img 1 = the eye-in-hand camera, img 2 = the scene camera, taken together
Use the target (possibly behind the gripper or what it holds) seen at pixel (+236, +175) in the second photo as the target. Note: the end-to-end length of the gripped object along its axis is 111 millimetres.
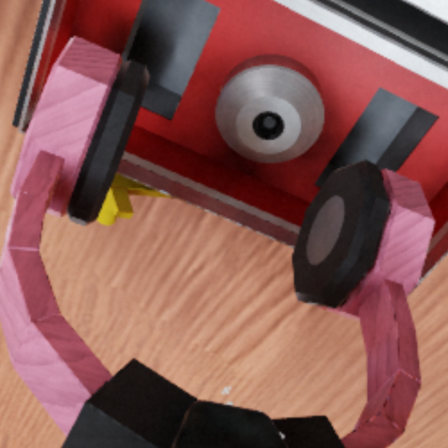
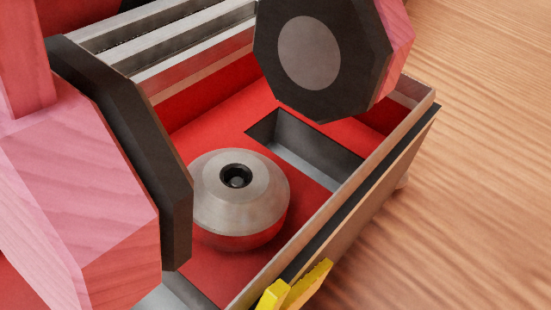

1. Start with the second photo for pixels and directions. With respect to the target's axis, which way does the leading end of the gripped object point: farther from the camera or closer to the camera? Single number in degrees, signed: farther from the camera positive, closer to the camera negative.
-4
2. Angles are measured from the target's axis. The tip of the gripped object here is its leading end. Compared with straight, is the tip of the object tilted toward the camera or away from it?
The tip is tilted 4° toward the camera.
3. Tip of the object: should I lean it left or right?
Right.
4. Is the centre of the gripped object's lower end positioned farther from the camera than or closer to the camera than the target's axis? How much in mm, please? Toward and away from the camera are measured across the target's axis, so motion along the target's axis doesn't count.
10.8 mm closer
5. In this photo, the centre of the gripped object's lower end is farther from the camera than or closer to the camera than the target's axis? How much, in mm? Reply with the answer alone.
10.8 mm closer
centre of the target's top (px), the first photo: (268, 126)
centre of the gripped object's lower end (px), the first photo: (229, 152)
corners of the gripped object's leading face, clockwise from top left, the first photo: (72, 53), (392, 187), (358, 232), (53, 113)
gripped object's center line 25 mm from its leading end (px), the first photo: (227, 198)
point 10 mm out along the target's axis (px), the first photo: (266, 140)
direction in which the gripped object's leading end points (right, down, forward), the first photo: [0.02, -0.61, 0.79]
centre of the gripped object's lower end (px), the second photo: (226, 160)
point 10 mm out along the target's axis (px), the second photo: (238, 154)
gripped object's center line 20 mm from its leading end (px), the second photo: (232, 101)
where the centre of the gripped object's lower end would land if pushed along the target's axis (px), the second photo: (224, 201)
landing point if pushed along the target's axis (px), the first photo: (235, 123)
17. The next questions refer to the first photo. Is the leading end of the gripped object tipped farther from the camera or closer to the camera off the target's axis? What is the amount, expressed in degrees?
0°
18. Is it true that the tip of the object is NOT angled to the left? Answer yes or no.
no
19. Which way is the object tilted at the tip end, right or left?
Left
